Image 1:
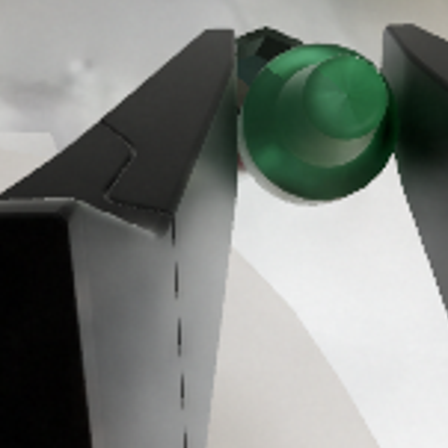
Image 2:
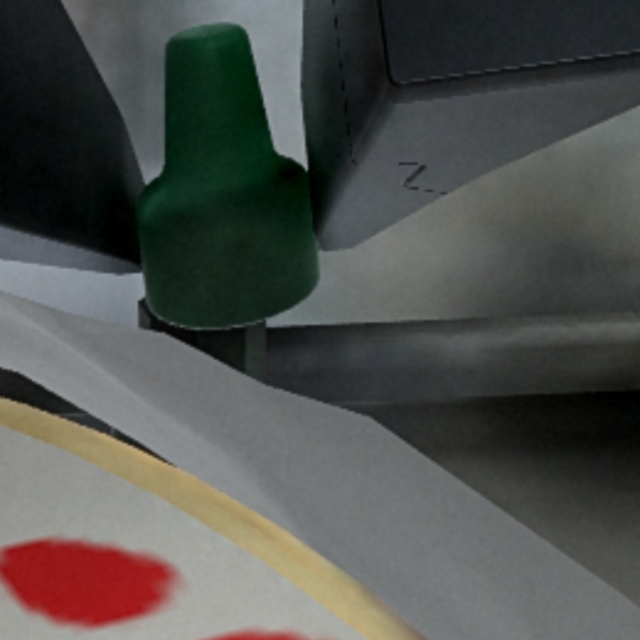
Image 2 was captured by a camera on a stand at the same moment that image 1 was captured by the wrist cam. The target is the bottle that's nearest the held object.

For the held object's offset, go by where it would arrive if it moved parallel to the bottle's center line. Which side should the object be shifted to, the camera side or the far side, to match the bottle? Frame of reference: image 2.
The far side, 9 mm.
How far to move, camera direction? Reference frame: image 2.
9 mm away from the camera.
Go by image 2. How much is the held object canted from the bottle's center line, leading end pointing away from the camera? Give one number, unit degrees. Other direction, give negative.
2
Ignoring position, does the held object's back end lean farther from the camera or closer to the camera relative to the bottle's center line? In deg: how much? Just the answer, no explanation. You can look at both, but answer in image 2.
2° closer
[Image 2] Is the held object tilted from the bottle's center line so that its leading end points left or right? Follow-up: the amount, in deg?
9° right
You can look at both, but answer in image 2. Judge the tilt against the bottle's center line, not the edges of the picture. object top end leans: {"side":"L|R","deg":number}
{"side":"L","deg":9}
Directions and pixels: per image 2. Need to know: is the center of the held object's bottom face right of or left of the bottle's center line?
right
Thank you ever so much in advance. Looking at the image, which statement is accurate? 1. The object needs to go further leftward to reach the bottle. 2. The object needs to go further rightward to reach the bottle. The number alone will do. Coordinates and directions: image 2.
1
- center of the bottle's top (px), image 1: (267,76)
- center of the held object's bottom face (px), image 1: (308,131)
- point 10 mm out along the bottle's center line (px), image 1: (280,59)
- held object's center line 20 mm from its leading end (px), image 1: (322,107)
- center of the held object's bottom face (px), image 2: (234,293)
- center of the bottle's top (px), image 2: (201,303)
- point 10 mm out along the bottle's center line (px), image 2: (201,226)
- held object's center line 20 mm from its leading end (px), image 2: (207,128)
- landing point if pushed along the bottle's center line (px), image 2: (234,333)
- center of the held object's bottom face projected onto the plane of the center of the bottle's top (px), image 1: (300,137)
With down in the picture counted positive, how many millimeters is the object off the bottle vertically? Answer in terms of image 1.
9 mm
